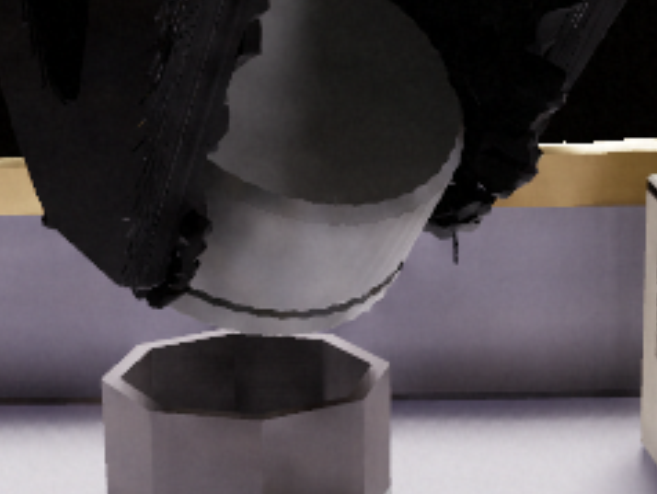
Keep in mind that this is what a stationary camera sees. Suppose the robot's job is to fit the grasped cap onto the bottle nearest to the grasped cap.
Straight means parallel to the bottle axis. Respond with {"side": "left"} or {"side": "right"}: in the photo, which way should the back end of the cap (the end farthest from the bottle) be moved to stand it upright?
{"side": "left"}
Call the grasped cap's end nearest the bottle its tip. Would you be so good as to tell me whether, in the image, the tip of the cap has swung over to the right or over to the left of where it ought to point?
It has swung 20° over to the left.
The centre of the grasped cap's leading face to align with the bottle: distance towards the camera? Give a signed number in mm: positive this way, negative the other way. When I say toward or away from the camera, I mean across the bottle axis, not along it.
0.1
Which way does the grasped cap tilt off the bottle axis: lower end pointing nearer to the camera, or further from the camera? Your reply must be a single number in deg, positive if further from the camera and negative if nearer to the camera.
34
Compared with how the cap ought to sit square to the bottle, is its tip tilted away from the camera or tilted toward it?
Away from the camera
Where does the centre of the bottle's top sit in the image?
(246, 371)
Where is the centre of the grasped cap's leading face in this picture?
(234, 195)
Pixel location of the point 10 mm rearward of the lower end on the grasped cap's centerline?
(274, 115)
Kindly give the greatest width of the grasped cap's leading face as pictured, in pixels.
360 px
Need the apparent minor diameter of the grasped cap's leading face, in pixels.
253 px
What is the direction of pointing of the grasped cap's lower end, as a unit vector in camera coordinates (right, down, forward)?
[-0.26, 0.61, 0.75]
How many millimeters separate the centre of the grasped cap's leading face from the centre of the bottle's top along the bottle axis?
15.5 mm
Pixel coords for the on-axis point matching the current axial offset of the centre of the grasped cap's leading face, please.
(241, 195)
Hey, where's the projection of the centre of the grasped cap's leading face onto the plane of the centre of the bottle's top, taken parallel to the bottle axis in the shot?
(239, 371)
